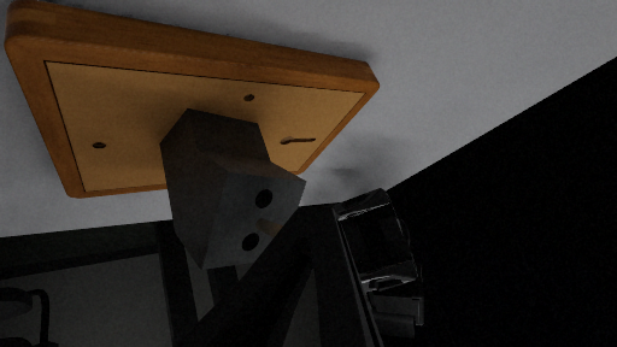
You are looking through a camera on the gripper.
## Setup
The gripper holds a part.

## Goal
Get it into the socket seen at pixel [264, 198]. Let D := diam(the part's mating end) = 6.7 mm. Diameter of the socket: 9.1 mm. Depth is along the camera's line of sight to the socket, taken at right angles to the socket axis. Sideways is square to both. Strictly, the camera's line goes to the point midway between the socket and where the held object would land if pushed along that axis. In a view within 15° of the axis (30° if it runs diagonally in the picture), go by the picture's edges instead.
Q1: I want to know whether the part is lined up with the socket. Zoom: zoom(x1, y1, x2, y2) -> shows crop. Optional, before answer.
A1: zoom(170, 140, 300, 270)
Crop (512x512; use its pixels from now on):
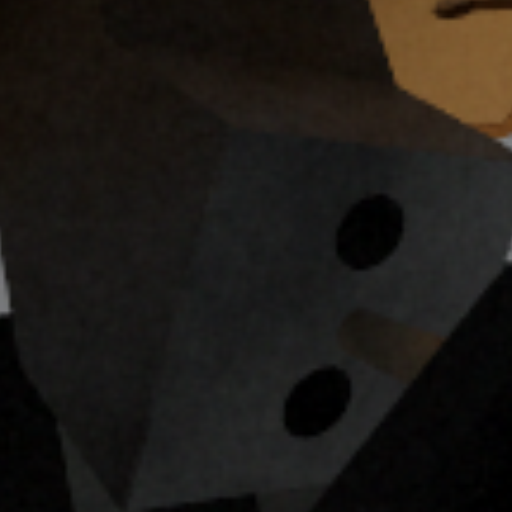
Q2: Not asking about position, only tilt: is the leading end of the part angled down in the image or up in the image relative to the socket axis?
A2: down
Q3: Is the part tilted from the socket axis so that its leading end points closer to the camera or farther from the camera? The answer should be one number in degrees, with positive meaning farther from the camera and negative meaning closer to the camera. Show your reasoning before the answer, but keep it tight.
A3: Leading end at [354, 330]
10 mm back along its center line: [419, 359]
If it were straight, that would be at [406, 375]
The difference has a component of 1.6 px farther from the camera
At about 6.59 px/mm, that's 1.6 / 6.59 = 0.2 mm
Its tail end leans asin(0.2 / 10) = 1° that way, so its leading end points closer to the camera
=> -1
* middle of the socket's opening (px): [370, 232]
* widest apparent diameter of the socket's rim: 82 px
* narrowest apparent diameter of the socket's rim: 60 px
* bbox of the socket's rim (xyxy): [335, 194, 404, 269]
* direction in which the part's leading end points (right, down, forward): [-0.77, -0.18, 0.61]
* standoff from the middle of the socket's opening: 6.2 mm
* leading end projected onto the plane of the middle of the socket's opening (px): [324, 305]
